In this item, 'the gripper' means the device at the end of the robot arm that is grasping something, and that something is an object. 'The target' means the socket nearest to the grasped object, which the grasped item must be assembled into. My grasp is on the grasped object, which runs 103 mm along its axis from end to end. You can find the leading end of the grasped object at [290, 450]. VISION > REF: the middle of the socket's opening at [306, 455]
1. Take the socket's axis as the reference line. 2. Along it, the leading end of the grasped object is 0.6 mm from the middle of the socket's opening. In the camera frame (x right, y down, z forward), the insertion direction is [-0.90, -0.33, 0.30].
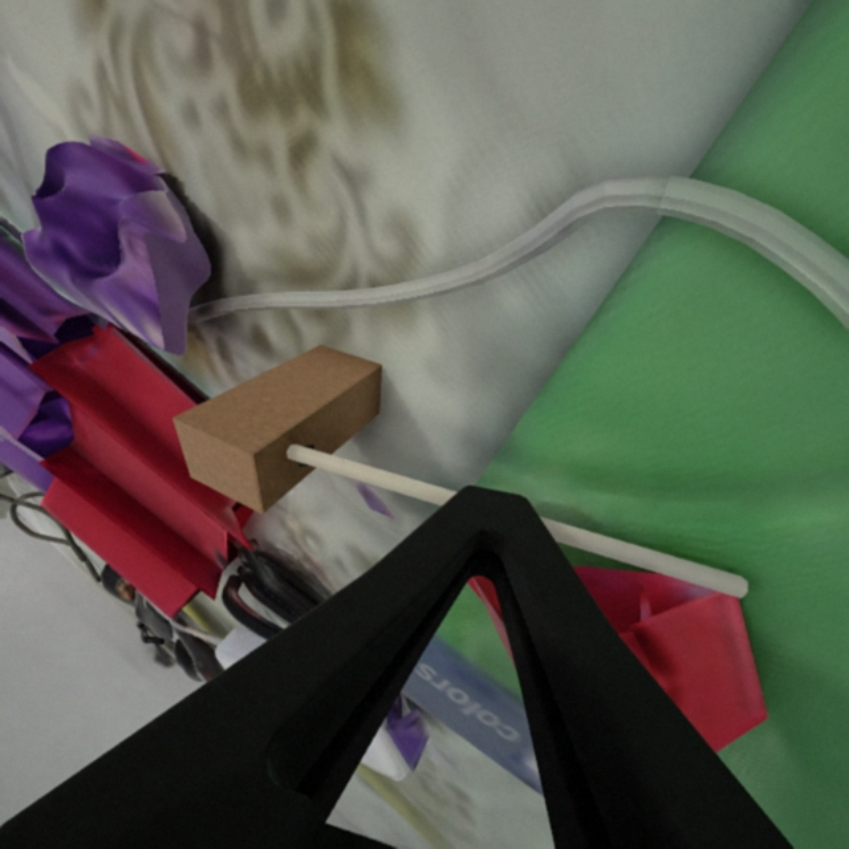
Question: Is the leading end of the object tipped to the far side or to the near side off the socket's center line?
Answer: Near side

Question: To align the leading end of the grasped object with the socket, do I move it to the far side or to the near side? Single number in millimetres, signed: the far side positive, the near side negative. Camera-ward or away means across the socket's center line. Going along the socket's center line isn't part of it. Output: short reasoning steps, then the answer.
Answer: Leading end at [290, 450], socket at [306, 455]
Gap along the axis ≈ 0.6 mm
Pushed straight in, it lands at [288, 450]
Its miss has a component of 18.7 px to the near side
Scale that way ≈ 2.05 px/mm
Offset = 18.7 / 2.05 = 9.1 mm
Final answer: +9.1

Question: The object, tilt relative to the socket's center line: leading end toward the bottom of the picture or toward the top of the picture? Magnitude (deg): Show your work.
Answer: Leading end at [290, 450]
50 mm back along its center line: [476, 507]
If it were straight, that would be at [468, 529]
The difference has a component of 24.0 px toward the top of the picture
At about 4.5 px/mm, that's 24.0 / 4.5 = 5.3 mm
Its rear end leans asin(5.3 / 50) = 6° that way, so its leading end points toward the bottom of the picture
Final answer: 6 deg down
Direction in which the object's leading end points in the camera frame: [-0.94, -0.24, 0.25]
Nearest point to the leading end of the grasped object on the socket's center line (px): [308, 456]
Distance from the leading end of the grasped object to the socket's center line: 9.2 mm
